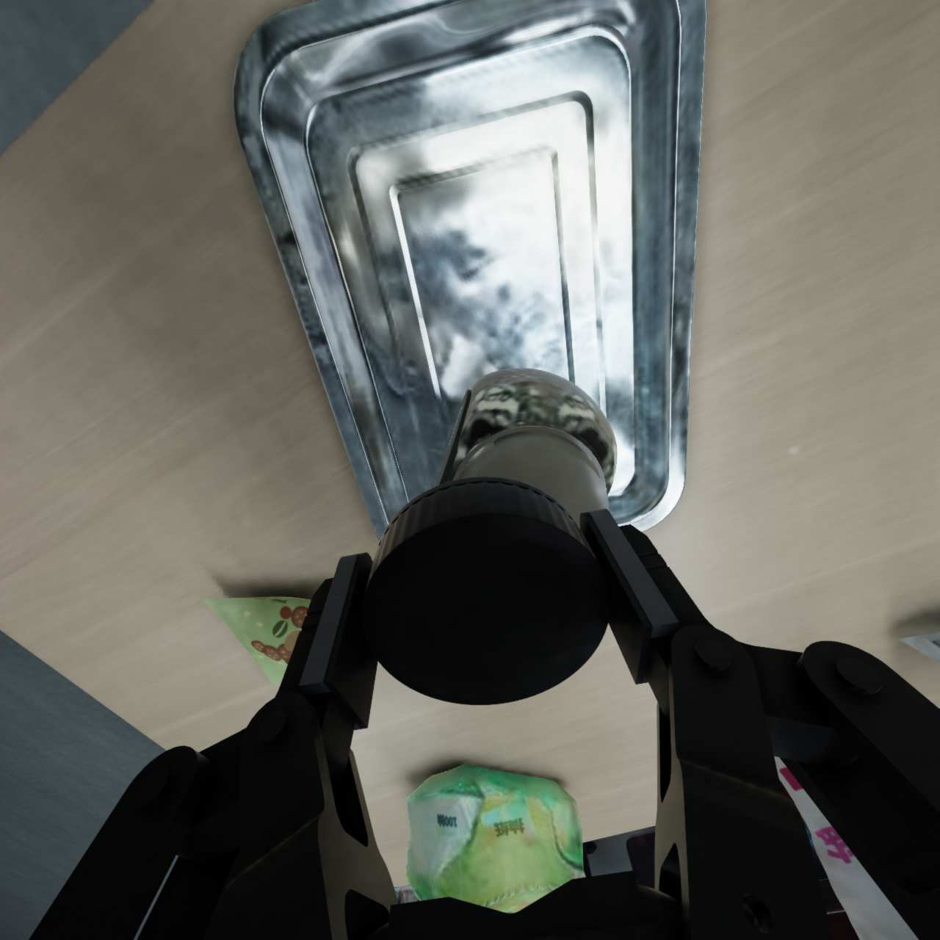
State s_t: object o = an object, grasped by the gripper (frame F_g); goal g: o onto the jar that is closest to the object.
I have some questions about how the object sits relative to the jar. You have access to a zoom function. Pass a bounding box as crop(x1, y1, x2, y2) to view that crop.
crop(290, 350, 720, 780)
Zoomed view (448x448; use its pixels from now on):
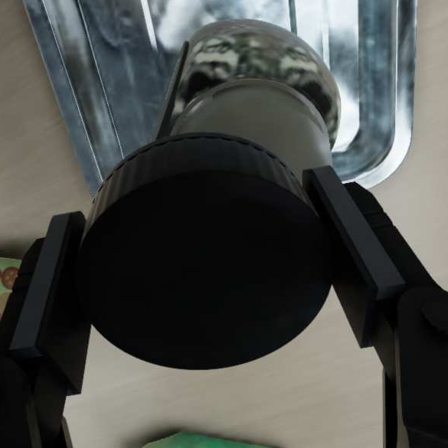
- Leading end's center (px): [199, 231]
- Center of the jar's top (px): [253, 175]
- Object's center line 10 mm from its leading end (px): [202, 255]
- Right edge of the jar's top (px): [333, 165]
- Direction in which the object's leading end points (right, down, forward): [-0.04, -0.38, 0.92]
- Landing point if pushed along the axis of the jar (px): [198, 183]
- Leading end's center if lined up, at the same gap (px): [266, 222]
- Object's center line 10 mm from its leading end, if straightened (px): [199, 255]
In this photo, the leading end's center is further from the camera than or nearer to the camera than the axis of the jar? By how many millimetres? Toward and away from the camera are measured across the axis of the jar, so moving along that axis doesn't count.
0 mm
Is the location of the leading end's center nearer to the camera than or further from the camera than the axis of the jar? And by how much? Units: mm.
0 mm
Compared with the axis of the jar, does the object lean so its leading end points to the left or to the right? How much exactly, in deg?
Left, 3 degrees
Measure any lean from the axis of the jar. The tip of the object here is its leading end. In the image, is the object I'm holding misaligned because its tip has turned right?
No
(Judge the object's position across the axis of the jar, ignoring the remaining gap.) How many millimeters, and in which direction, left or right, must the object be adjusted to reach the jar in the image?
19 mm, right
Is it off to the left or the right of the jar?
left
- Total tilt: 3 degrees
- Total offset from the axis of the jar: 19 mm
